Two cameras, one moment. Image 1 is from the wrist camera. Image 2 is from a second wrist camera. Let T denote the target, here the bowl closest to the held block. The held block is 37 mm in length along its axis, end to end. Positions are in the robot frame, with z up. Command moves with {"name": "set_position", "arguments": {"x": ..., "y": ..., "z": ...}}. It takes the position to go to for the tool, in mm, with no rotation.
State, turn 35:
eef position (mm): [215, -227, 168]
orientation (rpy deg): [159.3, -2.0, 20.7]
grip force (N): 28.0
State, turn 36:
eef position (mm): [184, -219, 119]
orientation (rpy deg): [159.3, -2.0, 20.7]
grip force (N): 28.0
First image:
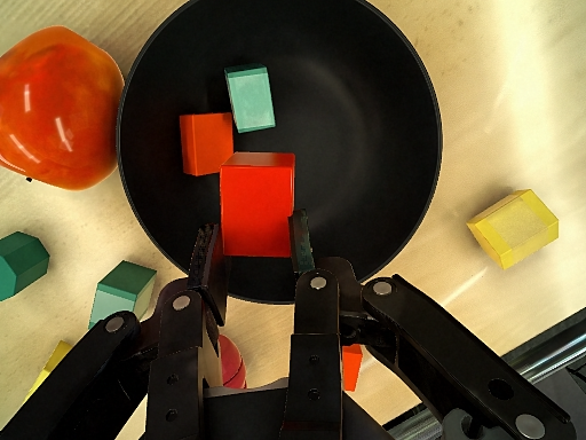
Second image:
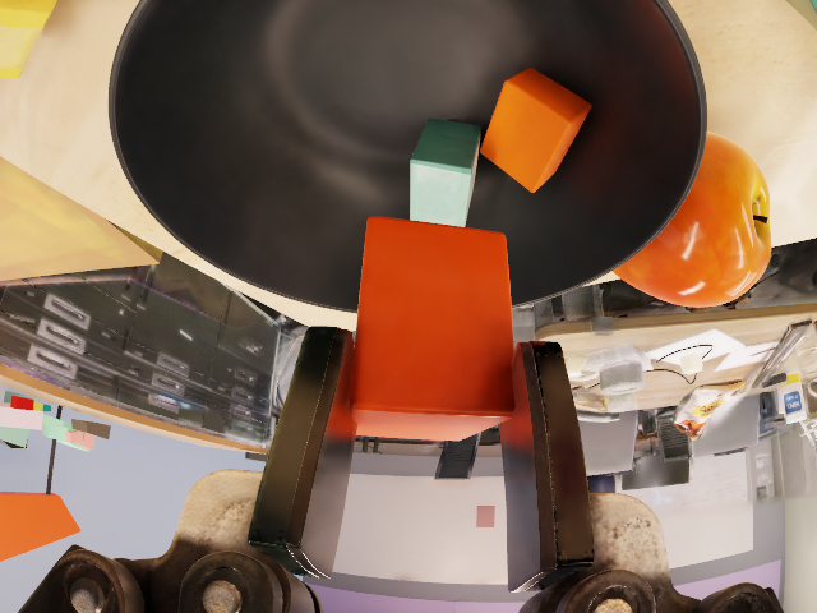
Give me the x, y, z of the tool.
[184, -219, 119]

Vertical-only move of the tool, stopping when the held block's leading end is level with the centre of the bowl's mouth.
{"name": "set_position", "arguments": {"x": 184, "y": -219, "z": 92}}

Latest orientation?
[159.3, -2.0, 20.7]

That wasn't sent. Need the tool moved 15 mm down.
{"name": "set_position", "arguments": {"x": 184, "y": -219, "z": 104}}

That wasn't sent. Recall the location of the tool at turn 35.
[215, -227, 168]
